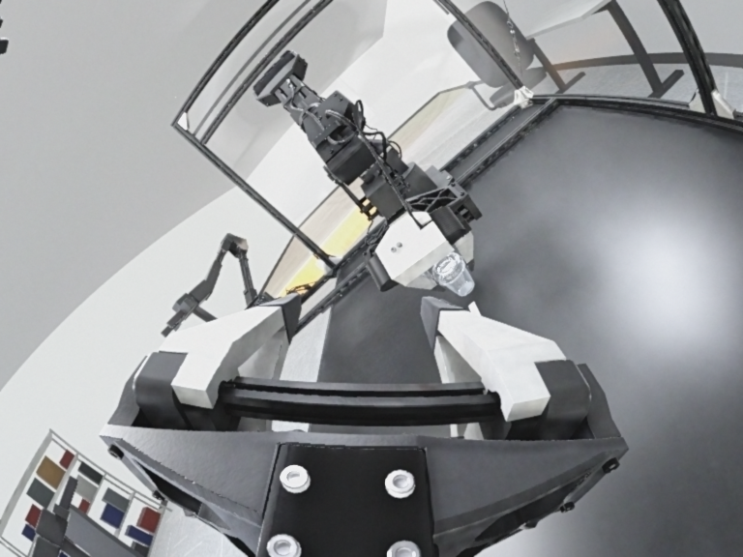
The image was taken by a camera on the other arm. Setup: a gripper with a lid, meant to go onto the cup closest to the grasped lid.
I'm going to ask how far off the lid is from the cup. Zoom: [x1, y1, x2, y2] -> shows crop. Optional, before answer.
[410, 220, 510, 320]
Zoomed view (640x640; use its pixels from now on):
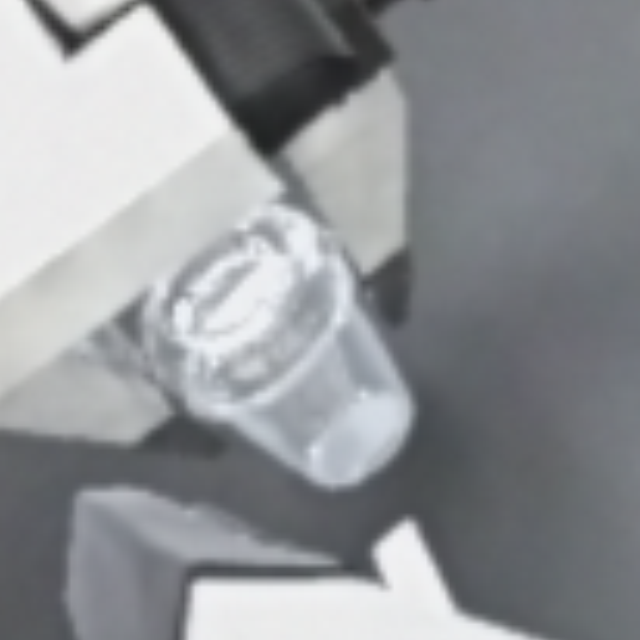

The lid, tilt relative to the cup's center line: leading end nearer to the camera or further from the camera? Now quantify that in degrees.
further, 6°

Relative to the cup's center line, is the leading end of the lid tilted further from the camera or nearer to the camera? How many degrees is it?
further, 6°

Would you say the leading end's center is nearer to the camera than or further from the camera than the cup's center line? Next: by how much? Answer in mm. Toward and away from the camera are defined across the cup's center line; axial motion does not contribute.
Hard to tell from this view: probably between 5.0 mm nearer and 7.0 mm further. I'd look again from closer, or from another side.

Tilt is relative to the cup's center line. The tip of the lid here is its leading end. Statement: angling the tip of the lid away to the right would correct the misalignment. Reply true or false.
true

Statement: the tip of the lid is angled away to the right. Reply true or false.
false
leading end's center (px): (245, 308)
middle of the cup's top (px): (264, 331)
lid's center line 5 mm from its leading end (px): (232, 292)
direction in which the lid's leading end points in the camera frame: [0.65, 0.61, 0.45]
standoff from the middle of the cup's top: 4.5 mm
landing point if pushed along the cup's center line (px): (258, 321)
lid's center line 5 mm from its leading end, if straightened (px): (230, 292)
